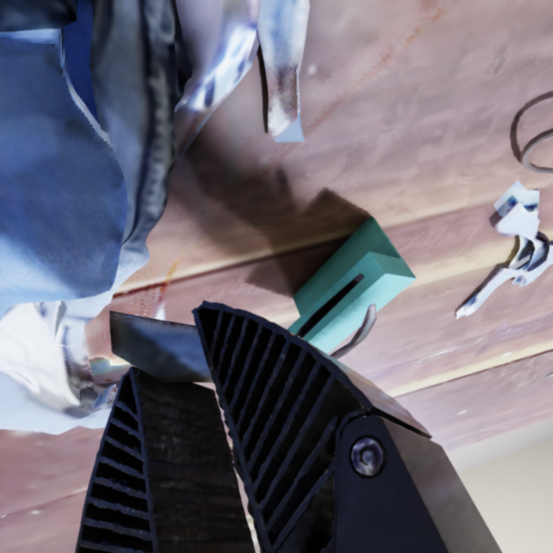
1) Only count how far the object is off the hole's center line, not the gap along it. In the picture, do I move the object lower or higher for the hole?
Move it higher in the picture.
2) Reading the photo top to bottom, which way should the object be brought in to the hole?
Toward the top
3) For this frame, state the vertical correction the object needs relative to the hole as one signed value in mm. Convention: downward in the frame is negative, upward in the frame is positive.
+18.1 mm
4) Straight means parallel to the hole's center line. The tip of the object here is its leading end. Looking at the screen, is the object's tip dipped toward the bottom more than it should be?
Yes
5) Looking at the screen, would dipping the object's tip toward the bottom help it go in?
No
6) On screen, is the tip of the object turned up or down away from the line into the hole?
down
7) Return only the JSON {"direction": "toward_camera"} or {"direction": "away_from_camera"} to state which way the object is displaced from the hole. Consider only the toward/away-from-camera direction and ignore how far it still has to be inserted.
{"direction": "toward_camera"}
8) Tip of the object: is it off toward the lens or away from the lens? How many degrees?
Away from the lens, 11°
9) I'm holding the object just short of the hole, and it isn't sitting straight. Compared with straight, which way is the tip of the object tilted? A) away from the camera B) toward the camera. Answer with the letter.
A
